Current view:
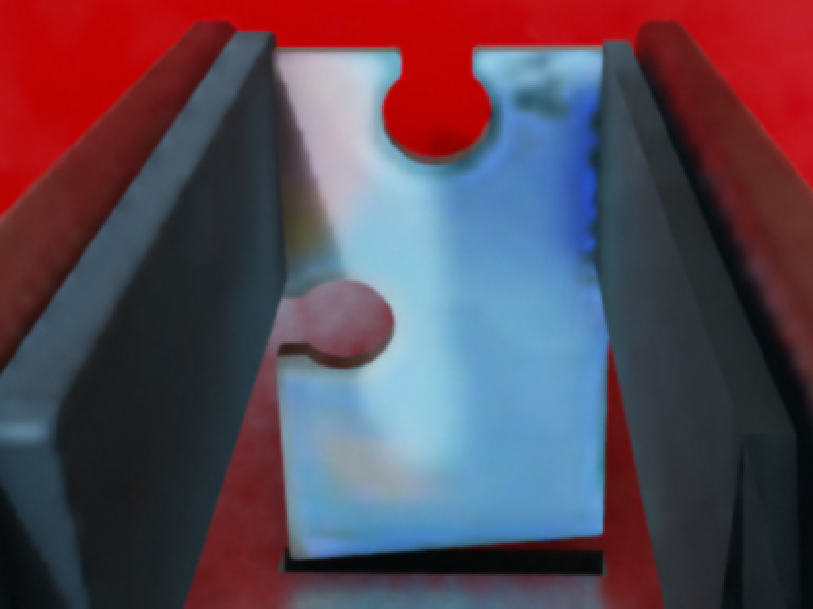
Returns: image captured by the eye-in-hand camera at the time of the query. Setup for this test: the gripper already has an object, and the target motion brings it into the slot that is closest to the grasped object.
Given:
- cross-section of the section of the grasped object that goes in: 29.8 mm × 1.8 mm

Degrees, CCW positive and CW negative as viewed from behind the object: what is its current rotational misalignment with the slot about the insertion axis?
3°

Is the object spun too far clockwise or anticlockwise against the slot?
anticlockwise

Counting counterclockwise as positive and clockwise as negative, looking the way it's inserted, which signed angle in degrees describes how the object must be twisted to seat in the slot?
-3°

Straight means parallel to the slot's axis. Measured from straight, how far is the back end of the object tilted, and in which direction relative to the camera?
7°, toward the camera

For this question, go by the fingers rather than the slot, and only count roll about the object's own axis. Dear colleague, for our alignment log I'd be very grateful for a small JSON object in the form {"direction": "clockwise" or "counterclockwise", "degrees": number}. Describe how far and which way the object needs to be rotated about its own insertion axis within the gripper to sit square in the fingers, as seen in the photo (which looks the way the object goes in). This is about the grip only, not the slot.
{"direction": "clockwise", "degrees": 3}

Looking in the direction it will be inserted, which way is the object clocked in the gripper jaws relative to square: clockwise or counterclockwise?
Counterclockwise
